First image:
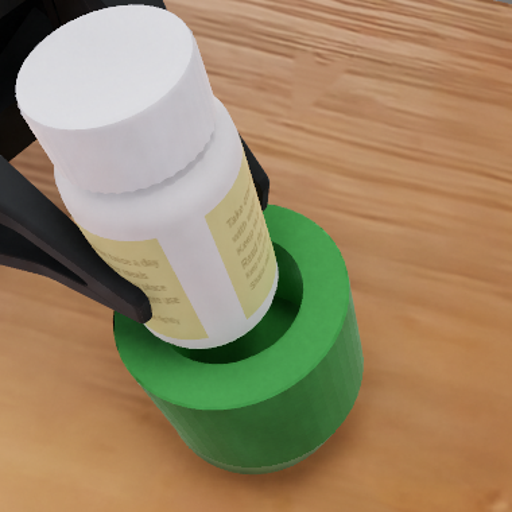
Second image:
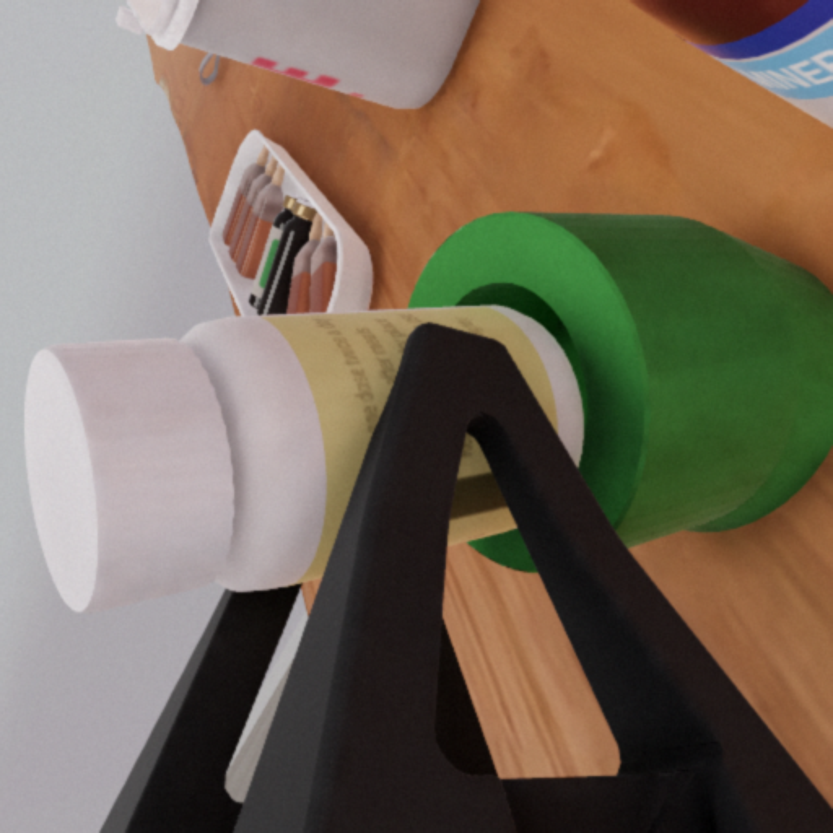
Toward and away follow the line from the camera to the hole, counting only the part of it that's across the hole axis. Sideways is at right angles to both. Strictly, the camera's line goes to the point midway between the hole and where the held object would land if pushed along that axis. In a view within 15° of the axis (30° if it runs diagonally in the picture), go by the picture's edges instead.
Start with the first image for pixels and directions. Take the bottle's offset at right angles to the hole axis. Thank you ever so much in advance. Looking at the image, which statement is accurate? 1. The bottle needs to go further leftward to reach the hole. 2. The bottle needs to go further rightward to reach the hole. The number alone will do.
2

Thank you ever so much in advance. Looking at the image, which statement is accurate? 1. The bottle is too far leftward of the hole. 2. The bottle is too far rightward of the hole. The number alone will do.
1

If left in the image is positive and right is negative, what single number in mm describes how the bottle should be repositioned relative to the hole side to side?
-3.7 mm

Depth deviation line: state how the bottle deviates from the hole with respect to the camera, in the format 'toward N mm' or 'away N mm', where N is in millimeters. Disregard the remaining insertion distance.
away 3.1 mm

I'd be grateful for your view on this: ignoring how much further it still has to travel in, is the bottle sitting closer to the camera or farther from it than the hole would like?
farther
